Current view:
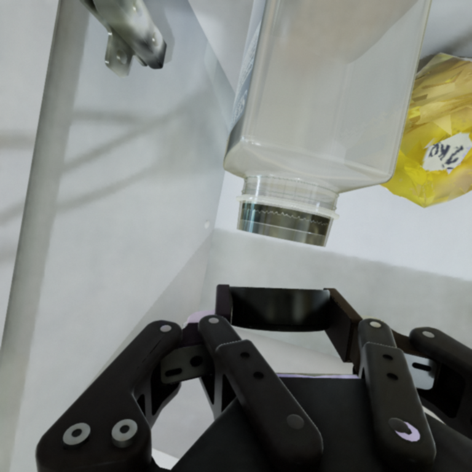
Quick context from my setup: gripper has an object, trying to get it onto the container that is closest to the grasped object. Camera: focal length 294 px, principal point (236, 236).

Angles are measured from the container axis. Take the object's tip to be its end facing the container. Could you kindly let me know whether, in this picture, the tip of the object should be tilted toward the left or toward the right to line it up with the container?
The tip should be tilted toward the right.

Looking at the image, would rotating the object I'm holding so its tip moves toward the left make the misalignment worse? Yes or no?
Yes

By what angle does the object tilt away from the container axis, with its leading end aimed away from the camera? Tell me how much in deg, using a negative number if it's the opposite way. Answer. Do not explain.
11

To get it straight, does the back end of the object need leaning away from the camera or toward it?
Away from the camera

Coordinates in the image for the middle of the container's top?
(280, 237)

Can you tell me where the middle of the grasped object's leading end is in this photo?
(277, 288)

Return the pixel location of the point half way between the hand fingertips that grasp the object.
(274, 300)

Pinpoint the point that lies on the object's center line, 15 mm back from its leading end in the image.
(277, 316)

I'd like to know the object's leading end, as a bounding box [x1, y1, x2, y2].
[227, 286, 329, 290]

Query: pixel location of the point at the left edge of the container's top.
(236, 229)

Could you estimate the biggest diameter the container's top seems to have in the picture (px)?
91 px

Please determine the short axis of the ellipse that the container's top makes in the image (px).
2 px

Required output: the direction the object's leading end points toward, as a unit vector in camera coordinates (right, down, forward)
[0.04, -0.98, 0.17]

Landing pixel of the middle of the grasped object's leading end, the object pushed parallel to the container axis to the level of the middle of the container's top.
(287, 239)
